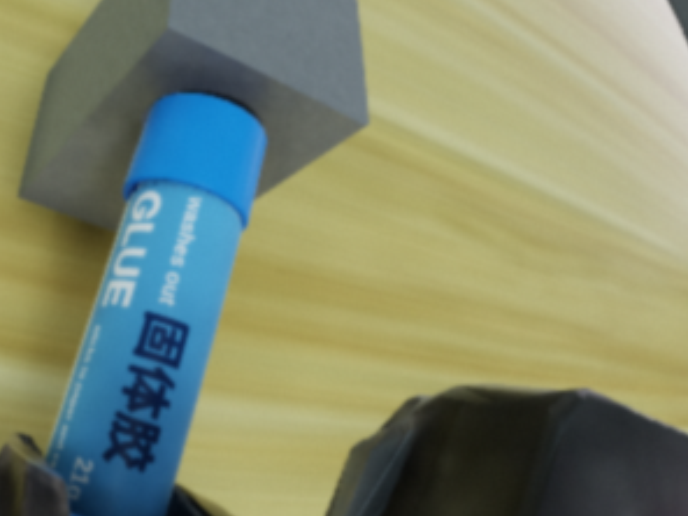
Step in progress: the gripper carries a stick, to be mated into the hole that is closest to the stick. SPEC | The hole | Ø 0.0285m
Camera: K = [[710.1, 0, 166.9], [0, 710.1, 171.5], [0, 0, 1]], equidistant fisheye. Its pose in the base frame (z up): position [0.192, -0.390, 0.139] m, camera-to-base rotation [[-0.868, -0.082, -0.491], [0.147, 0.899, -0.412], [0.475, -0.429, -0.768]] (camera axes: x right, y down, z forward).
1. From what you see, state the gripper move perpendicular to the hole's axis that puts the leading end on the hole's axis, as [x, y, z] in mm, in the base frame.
[-2.7, 0.8, -8.1]
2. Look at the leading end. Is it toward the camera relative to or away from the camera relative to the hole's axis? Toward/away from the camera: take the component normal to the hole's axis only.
toward
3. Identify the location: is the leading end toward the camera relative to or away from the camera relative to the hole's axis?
toward
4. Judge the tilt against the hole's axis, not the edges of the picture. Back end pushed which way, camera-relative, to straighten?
Toward the camera.
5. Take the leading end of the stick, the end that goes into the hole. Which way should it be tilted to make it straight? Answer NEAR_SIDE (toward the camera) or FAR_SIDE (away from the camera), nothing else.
FAR_SIDE
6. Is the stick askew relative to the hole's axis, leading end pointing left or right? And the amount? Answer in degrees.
right, 10 deg
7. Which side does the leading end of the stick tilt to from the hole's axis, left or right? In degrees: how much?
right, 10 deg
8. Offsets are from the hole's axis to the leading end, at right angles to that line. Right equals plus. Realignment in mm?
-1 mm
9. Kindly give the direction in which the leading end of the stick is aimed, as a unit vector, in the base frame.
[-0.38, -0.91, 0.14]
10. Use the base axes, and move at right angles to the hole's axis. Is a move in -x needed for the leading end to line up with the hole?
yes
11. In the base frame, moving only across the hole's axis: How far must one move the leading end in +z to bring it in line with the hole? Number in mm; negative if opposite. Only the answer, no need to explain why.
-8
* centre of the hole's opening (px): (201, 128)
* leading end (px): (208, 127)
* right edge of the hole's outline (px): (262, 134)
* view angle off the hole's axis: 54 deg
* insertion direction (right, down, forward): [0.10, -0.84, 0.53]
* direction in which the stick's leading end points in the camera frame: [0.27, -0.85, 0.45]
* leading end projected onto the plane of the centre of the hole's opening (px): (209, 107)
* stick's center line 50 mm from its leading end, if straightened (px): (189, 347)
